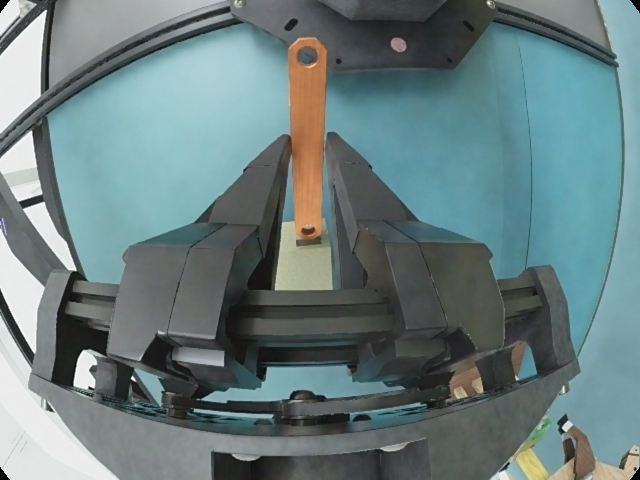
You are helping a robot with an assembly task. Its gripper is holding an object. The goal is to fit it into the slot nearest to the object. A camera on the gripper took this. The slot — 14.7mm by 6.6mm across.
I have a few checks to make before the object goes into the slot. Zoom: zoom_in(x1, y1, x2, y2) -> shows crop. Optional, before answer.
zoom_in(280, 130, 400, 250)
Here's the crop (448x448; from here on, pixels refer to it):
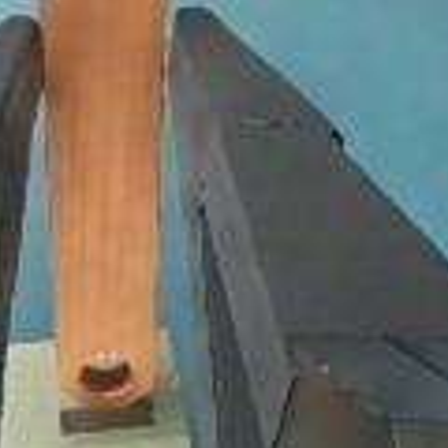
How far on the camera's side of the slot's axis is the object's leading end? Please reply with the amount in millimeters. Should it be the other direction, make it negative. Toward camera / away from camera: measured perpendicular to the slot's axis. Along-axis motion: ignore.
-2.6
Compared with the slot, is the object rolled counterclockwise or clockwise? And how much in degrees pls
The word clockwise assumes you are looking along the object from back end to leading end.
2° clockwise
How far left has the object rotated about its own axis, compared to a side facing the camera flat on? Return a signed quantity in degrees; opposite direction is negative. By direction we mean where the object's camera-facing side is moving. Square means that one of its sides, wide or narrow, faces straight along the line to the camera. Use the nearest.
-1
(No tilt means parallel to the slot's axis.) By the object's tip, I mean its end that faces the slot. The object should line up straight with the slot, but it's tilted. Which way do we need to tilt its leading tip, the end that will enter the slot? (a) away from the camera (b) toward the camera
b
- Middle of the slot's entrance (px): [107, 417]
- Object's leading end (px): [105, 394]
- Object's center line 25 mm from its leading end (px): [104, 269]
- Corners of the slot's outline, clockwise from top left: [59, 409], [153, 400], [157, 426], [60, 435]
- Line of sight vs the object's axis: 43°
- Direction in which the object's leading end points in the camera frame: [-0.02, 0.67, 0.74]
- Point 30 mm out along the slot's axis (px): [89, 243]
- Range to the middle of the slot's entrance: 15.5 cm
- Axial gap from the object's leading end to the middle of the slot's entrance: 2.4 mm
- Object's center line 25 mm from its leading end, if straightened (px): [90, 251]
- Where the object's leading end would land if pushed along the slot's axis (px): [107, 407]
